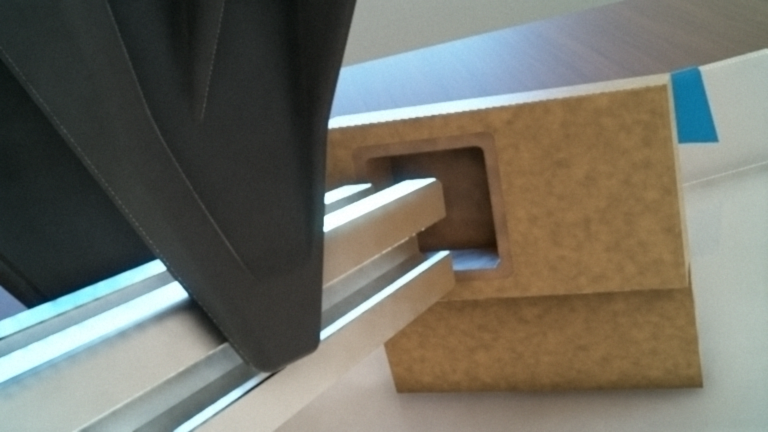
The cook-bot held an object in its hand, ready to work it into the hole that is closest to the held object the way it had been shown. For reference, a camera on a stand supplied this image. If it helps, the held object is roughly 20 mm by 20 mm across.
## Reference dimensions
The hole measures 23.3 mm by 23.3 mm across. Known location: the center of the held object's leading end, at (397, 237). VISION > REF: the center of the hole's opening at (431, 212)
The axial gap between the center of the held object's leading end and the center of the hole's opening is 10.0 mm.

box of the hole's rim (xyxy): [364, 144, 500, 274]
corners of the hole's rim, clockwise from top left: (364, 158), (482, 144), (500, 267), (384, 274)
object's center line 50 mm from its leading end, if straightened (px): (280, 341)
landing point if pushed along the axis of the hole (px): (413, 222)

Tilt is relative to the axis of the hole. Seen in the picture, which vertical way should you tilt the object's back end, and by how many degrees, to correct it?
Down, 2.2°

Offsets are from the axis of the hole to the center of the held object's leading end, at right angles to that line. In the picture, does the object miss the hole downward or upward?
It misses downward in the picture.

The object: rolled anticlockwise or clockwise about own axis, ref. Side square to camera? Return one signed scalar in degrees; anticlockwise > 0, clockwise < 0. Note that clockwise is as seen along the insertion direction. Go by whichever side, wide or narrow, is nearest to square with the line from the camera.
-23.5

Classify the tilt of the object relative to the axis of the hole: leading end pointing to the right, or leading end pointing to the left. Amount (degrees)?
right, 5.7°

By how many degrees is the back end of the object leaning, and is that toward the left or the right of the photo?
5.7°, toward the left.
